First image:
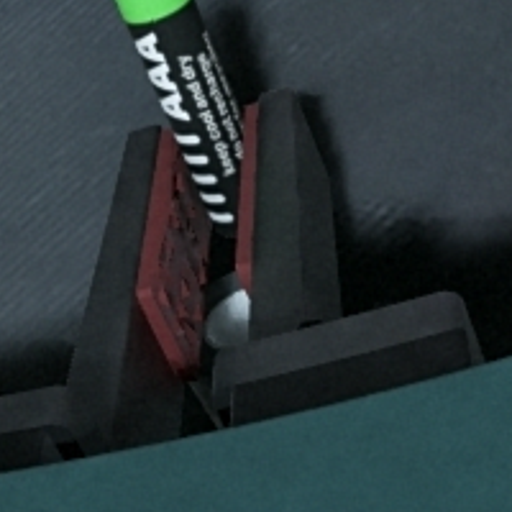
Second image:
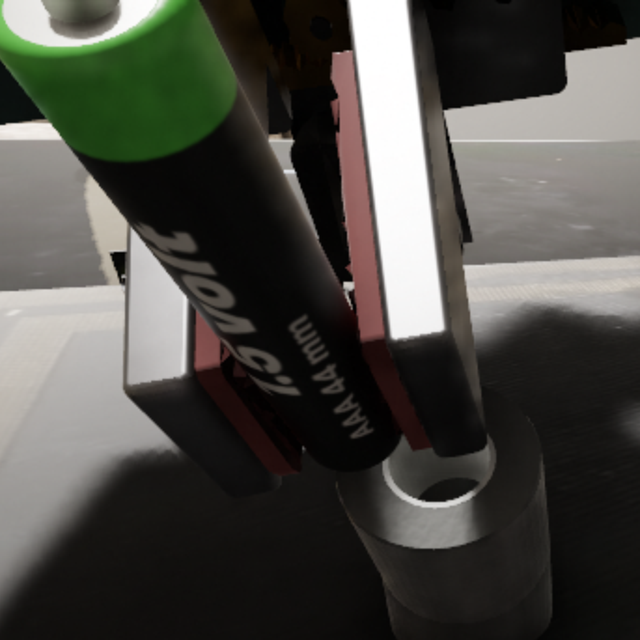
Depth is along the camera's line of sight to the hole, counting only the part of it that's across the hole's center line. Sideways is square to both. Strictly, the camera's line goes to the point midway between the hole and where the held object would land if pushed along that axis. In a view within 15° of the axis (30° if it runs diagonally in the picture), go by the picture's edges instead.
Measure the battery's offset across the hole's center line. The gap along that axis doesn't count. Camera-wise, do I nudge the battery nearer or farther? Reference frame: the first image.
nearer

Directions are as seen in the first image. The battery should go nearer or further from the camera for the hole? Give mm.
Nearer, 2.4 mm.

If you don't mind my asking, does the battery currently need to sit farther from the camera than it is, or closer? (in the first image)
closer

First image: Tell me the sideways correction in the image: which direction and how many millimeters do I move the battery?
Left, 7.9 mm

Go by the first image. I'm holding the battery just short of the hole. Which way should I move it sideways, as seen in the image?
Left.

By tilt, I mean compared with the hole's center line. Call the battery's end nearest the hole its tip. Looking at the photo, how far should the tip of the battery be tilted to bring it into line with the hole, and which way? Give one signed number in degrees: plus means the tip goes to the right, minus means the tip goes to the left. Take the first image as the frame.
5°

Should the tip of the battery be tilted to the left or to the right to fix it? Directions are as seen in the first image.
The tip should be tilted to the right.

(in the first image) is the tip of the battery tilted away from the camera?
no

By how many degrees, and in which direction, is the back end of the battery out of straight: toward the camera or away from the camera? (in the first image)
3°, away from the camera
